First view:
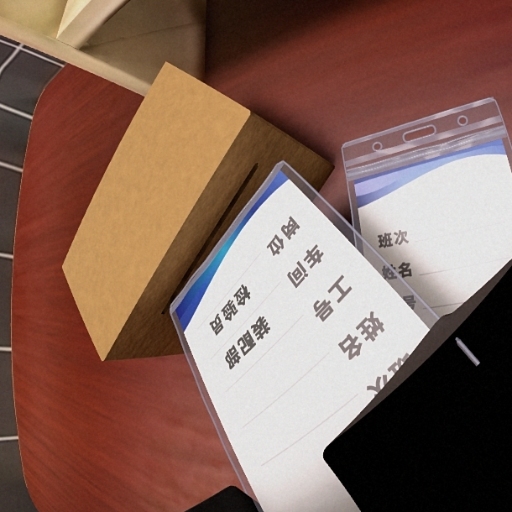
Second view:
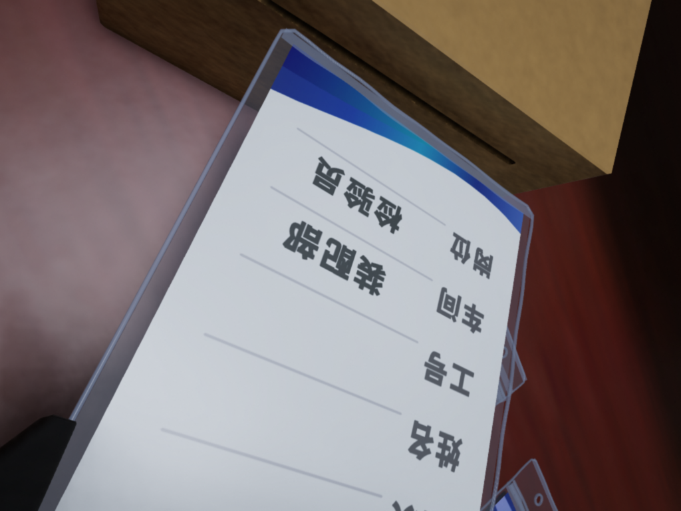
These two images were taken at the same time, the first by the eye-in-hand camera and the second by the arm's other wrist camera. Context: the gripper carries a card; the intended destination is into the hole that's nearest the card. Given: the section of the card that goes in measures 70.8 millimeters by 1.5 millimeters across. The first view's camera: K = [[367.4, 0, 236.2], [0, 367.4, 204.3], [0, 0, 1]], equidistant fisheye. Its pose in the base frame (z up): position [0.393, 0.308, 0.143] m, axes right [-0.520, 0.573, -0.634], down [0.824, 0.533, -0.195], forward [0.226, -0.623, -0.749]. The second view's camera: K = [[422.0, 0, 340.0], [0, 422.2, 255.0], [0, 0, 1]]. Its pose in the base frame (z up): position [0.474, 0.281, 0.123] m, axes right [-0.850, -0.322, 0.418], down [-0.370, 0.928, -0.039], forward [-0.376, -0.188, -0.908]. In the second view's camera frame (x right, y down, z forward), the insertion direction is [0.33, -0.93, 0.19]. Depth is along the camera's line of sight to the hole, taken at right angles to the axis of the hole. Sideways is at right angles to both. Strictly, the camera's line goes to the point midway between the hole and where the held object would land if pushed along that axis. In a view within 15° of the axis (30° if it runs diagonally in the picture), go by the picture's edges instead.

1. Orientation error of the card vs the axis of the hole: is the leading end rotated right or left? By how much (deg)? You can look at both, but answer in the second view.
Left, 1.3 degrees
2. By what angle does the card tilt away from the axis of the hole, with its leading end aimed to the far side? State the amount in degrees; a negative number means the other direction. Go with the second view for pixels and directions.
12.6
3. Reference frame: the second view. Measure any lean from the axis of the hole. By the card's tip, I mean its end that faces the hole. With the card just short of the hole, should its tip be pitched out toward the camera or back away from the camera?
Out toward the camera
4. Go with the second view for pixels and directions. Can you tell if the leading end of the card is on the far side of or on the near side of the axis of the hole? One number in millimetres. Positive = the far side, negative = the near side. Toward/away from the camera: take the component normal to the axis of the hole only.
0
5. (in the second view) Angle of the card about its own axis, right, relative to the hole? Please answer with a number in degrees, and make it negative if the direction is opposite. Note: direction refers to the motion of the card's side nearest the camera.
0.9
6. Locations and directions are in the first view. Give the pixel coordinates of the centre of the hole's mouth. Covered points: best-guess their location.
(205,245)
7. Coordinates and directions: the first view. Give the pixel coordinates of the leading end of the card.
(219,240)
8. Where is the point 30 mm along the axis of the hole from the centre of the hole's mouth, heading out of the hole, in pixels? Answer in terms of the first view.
(253,301)
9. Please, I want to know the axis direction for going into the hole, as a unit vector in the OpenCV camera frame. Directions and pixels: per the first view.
[-0.57, -0.54, 0.62]
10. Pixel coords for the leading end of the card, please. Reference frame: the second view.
(426,129)
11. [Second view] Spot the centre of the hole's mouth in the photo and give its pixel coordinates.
(399,88)
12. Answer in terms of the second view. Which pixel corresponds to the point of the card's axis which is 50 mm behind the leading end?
(362,354)
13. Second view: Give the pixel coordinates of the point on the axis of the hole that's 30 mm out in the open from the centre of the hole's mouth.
(355,212)
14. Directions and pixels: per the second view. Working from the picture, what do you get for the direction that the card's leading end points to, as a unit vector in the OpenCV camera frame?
[0.29, -0.87, 0.40]
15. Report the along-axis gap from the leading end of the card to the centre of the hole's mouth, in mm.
7 mm
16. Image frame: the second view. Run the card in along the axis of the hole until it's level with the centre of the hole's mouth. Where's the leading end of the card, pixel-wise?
(436,99)
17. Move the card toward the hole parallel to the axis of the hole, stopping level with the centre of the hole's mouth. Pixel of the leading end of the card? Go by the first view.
(208,227)
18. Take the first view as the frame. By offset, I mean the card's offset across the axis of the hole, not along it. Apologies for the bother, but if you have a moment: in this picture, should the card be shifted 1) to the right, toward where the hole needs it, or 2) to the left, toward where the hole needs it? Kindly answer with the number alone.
2
